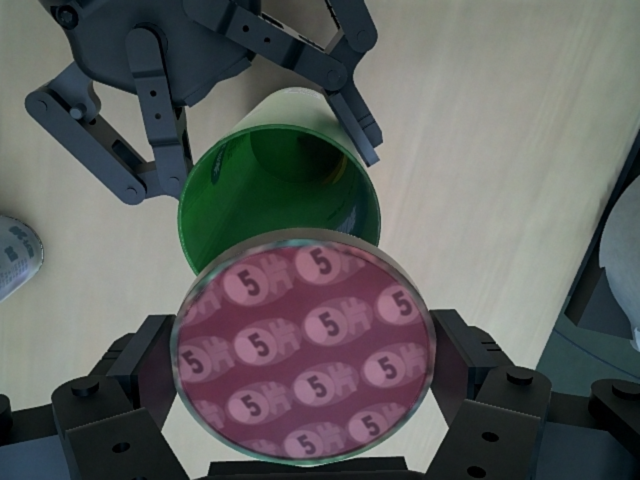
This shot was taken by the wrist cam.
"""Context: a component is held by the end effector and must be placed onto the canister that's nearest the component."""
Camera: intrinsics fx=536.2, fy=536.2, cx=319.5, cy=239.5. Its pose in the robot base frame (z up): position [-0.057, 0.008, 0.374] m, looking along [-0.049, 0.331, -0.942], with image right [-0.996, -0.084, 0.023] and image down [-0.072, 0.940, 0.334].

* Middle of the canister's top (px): (279, 227)
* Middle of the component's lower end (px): (304, 346)
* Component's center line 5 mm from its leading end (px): (304, 356)
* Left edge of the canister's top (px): (175, 220)
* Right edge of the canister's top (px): (381, 235)
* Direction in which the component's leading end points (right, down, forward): [-0.03, -0.37, 0.93]
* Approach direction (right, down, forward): [-0.02, -0.33, 0.94]
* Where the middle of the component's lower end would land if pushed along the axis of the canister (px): (304, 292)
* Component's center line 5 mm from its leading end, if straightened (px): (303, 355)
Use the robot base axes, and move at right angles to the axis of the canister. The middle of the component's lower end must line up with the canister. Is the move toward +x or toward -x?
+x
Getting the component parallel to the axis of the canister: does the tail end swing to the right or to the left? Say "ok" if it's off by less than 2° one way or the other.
ok
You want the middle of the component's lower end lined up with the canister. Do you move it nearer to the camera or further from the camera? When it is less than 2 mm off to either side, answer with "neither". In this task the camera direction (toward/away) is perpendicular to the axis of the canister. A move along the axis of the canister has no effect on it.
Nearer
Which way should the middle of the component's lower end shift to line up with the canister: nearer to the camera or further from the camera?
Nearer
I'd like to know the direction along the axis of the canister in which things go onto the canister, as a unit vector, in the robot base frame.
[0.00, 0.00, -1.00]
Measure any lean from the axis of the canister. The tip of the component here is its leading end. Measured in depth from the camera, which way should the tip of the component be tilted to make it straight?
Away from the camera
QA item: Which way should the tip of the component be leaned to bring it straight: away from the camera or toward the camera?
The tip should be leaned 2° away from the camera.
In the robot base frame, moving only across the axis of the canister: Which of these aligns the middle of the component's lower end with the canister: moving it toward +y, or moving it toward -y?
-y
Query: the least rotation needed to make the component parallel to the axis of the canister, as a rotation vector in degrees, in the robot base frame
[2, 1, 0]
